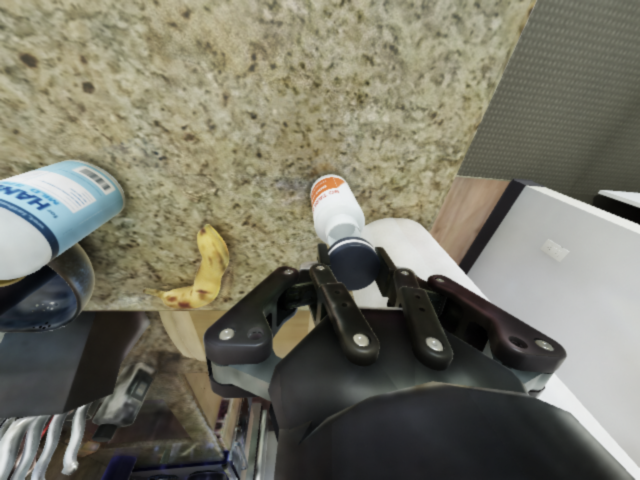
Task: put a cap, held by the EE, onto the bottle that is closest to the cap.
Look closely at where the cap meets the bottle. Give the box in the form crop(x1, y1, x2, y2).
crop(290, 210, 390, 310)
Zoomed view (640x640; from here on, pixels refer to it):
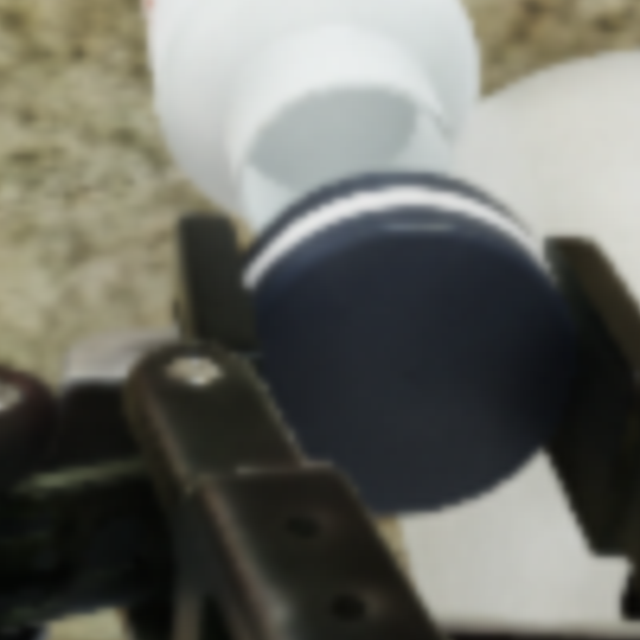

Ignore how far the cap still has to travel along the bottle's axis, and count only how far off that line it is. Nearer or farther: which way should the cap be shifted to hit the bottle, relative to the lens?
Farther

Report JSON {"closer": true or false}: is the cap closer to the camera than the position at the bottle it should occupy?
{"closer": true}

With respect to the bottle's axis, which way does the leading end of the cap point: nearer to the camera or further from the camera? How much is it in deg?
Further, 9.7°
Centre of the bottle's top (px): (346, 176)
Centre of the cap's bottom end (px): (387, 315)
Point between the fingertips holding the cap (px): (379, 295)
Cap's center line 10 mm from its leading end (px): (399, 360)
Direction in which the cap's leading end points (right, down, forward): [-0.02, -0.44, 0.90]
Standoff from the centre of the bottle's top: 0.033 m
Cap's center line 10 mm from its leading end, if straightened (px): (404, 371)
